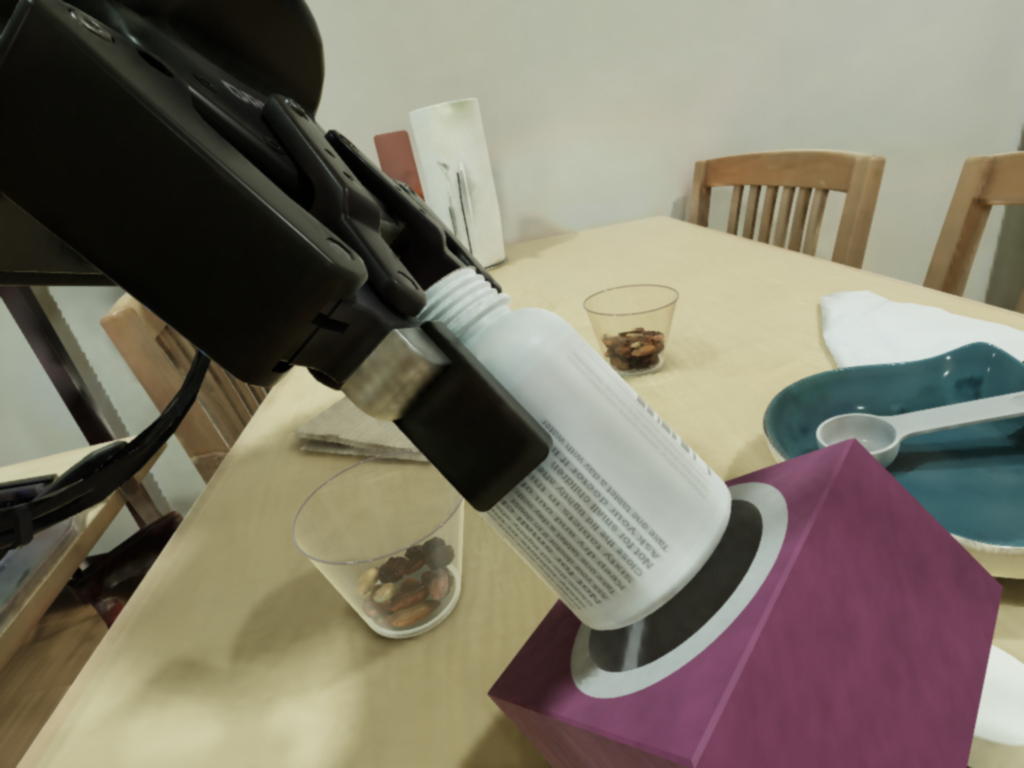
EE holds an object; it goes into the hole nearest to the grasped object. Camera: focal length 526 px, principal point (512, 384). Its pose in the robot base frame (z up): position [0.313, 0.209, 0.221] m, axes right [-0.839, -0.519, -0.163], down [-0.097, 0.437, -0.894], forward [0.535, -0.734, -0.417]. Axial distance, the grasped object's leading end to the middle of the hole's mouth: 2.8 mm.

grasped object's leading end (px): (657, 556)
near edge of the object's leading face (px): (689, 588)
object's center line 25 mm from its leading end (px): (589, 486)
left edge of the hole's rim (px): (590, 655)
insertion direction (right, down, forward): [0.69, 0.72, -0.06]
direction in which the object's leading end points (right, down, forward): [0.70, 0.72, -0.04]
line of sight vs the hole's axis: 67.9°
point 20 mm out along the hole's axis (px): (611, 517)
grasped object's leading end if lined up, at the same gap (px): (661, 569)
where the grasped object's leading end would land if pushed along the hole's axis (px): (665, 564)
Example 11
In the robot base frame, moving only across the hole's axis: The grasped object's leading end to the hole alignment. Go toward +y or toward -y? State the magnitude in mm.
6.9 mm +y
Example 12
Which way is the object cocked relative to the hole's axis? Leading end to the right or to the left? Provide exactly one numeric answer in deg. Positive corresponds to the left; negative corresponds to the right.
-0.6
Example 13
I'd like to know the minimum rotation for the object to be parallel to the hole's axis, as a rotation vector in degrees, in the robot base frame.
[1, 0, -1]
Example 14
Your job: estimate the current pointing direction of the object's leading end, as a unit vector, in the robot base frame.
[-0.68, -0.02, -0.74]
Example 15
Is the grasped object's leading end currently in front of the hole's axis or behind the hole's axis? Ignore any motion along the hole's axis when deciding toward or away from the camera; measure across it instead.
behind
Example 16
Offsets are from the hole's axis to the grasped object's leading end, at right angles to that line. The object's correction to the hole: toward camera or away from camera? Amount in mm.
Toward camera, 8.0 mm.
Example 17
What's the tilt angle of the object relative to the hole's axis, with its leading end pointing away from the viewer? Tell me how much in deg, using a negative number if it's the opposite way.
0.8
